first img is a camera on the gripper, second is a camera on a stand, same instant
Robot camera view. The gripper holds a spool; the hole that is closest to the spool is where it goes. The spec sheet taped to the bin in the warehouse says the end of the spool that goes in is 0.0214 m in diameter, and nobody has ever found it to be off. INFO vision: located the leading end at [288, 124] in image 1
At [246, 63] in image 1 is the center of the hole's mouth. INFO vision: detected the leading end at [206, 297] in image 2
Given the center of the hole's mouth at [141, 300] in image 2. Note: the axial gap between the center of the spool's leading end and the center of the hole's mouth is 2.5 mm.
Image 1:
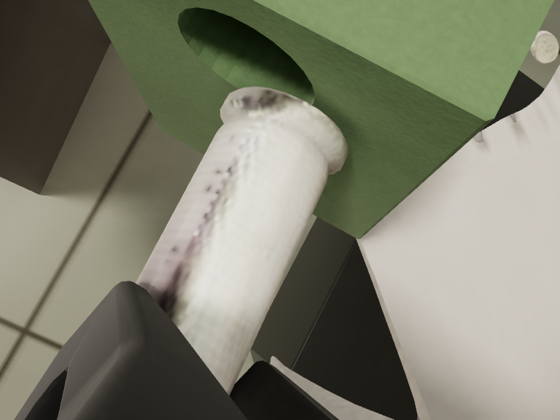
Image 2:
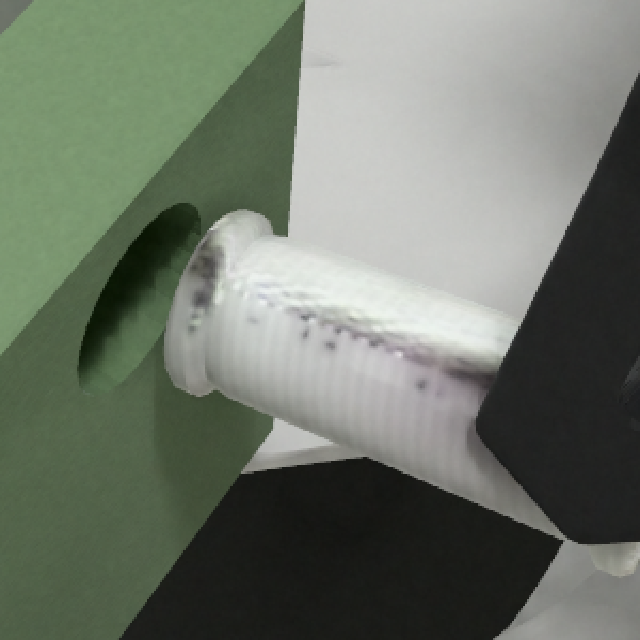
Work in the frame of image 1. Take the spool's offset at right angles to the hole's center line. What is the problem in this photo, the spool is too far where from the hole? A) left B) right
B
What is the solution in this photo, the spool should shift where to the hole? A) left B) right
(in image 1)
A
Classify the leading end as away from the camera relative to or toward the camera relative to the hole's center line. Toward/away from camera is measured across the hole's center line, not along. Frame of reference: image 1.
away
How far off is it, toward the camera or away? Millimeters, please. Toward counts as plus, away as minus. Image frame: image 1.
-6.3 mm
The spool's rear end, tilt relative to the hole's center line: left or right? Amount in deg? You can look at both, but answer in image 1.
right, 4°
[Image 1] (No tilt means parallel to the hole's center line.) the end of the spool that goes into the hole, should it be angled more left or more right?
right
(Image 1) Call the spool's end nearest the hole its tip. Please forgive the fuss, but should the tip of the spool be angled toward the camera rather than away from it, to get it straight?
Yes
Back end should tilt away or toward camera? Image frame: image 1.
away
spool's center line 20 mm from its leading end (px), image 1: [235, 234]
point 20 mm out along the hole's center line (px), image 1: [176, 176]
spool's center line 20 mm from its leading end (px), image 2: [376, 361]
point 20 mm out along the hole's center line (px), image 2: [307, 391]
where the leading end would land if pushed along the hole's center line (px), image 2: [187, 286]
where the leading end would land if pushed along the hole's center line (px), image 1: [295, 111]
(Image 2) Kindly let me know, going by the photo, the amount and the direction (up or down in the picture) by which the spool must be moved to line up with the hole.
Down, 3.7 mm
